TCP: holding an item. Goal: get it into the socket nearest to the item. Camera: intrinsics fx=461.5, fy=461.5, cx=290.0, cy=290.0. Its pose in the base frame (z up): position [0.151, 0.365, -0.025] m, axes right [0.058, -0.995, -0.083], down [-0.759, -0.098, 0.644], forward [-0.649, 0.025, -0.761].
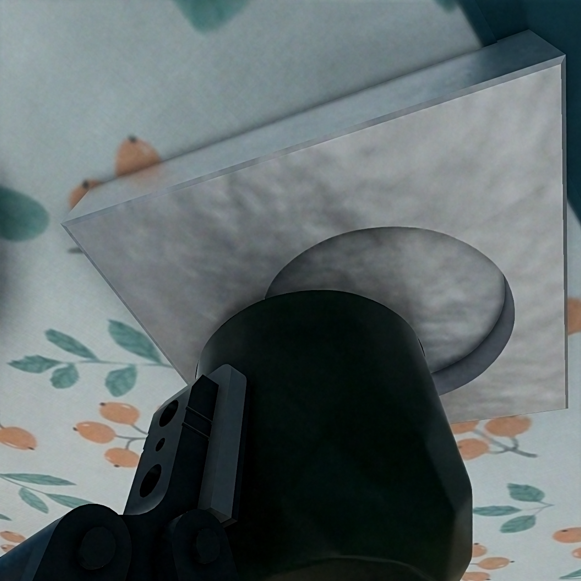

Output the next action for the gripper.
Swing the item's back end 8 degrees to the left and 7 degrees away from the viewer, pivoting on its leading end. Move the item 23.7 mm to the right and 16.8 mm toward the viewer. Then push it straight in.
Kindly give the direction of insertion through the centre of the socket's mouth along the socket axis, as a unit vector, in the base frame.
[0.00, 0.00, -1.00]
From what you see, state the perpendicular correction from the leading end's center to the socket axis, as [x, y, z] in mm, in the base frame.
[20.0, -21.1, 0.0]
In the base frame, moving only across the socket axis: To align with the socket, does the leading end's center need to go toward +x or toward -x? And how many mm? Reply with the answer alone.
20.0 mm +x
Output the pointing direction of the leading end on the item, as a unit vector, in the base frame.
[-0.14, 0.13, -0.98]
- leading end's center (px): [311, 386]
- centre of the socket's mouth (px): [382, 331]
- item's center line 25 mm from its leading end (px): [319, 447]
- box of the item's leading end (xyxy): [195, 289, 426, 460]
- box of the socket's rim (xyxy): [260, 226, 514, 405]
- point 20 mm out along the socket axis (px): [387, 380]
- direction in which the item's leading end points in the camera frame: [-0.05, -0.54, 0.84]
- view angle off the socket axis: 45 degrees
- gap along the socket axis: 9.5 mm
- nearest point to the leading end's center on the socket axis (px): [384, 353]
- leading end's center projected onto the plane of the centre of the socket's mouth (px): [312, 365]
